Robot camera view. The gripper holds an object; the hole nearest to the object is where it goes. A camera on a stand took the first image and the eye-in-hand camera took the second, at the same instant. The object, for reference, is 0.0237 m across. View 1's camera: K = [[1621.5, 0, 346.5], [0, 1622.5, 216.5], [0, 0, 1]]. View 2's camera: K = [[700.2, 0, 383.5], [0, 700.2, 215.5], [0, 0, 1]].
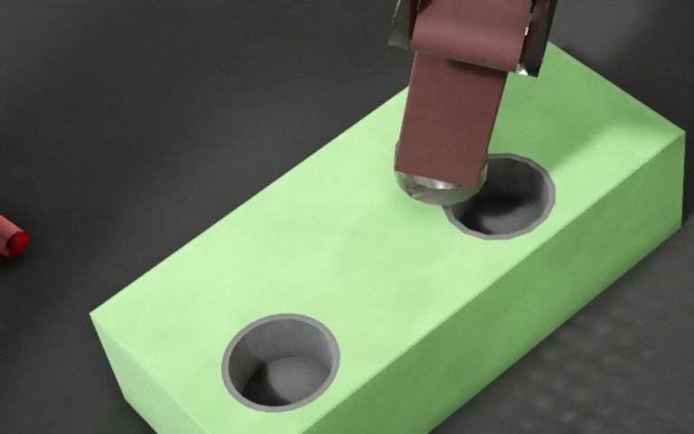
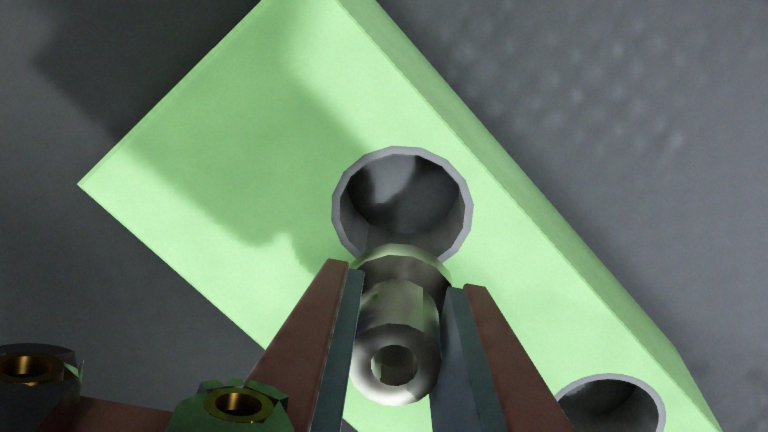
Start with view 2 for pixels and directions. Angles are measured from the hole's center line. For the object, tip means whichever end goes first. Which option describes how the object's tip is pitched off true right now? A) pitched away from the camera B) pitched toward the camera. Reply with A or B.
A

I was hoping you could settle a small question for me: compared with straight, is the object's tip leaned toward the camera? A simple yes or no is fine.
No

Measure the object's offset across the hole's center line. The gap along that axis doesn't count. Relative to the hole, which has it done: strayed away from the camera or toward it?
away
